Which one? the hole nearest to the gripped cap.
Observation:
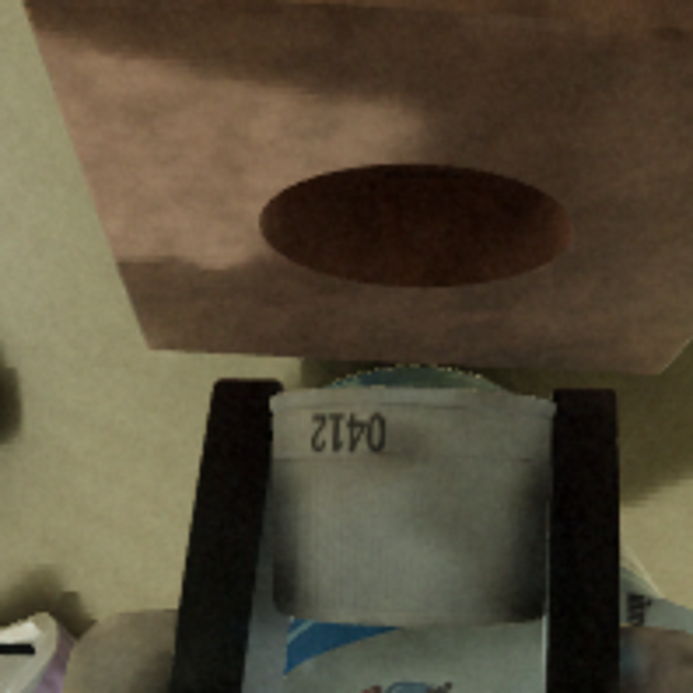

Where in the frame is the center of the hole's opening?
(416, 232)
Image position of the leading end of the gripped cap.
(416, 404)
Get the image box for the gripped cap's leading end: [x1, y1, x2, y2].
[268, 385, 563, 419]
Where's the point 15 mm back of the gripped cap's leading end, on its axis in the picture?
(412, 541)
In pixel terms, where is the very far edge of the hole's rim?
(415, 287)
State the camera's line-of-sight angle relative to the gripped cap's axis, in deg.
84
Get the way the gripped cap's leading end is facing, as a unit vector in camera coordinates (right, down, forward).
[0.03, -0.98, 0.19]
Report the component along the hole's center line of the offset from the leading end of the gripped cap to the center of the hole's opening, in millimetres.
16
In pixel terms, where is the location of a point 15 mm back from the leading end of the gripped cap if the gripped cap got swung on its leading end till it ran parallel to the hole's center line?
(412, 539)
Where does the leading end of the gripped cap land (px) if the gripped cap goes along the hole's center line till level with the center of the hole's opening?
(419, 269)
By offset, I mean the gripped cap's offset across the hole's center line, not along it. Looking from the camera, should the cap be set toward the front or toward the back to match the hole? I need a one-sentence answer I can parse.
It should be set toward the front.
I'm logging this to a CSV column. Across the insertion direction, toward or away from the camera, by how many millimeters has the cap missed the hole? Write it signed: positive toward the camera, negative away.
-11
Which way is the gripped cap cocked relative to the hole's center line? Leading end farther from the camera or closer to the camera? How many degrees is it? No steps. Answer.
9° closer
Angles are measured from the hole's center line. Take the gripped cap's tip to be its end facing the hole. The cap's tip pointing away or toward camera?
toward
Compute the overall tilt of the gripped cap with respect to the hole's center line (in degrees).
9
